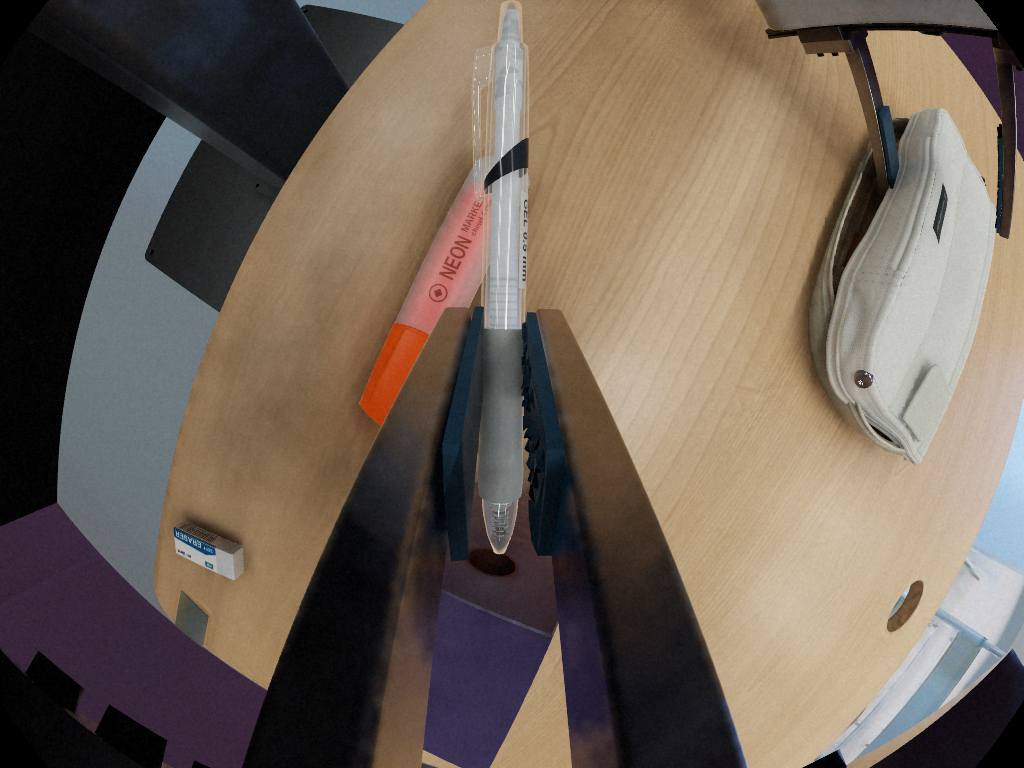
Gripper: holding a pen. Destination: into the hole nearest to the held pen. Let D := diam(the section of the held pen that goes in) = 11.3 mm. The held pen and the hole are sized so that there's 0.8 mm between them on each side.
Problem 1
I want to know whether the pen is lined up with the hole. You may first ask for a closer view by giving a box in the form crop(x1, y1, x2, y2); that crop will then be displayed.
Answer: crop(390, 390, 620, 620)
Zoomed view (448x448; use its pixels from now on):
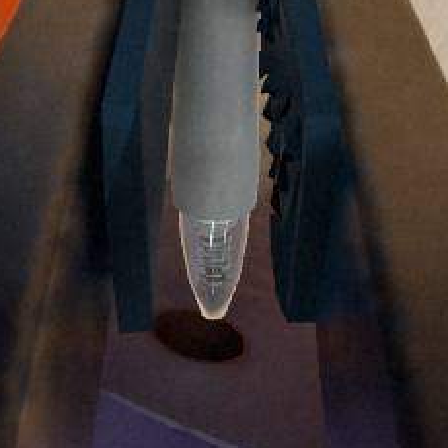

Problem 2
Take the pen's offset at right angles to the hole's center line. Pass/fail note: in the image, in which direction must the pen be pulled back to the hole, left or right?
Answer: Left

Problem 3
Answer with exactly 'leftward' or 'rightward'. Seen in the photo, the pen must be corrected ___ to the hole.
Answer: leftward

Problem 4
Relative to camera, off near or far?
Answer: Far

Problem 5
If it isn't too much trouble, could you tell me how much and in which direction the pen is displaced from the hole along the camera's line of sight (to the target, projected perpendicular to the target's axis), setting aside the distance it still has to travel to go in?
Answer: 4 mm away from the camera

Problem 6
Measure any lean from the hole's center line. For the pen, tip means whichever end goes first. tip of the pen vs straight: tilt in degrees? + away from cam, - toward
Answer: +8°

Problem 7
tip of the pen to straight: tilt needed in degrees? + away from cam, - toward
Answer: -8°

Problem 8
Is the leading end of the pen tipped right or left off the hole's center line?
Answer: Right

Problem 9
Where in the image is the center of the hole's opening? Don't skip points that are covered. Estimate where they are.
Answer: x=198, y=335

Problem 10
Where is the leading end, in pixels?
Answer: x=213, y=313

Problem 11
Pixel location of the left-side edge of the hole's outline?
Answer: x=152, y=320

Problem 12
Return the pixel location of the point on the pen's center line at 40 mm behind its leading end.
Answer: x=216, y=36

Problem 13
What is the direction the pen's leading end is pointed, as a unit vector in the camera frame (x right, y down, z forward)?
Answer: [-0.02, 0.98, 0.20]

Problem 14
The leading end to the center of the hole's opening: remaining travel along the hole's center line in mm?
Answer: 2 mm

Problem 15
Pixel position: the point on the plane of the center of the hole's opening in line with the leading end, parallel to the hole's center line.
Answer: x=210, y=324

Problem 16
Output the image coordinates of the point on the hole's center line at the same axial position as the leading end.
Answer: x=201, y=324

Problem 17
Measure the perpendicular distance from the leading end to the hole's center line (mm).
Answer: 4 mm
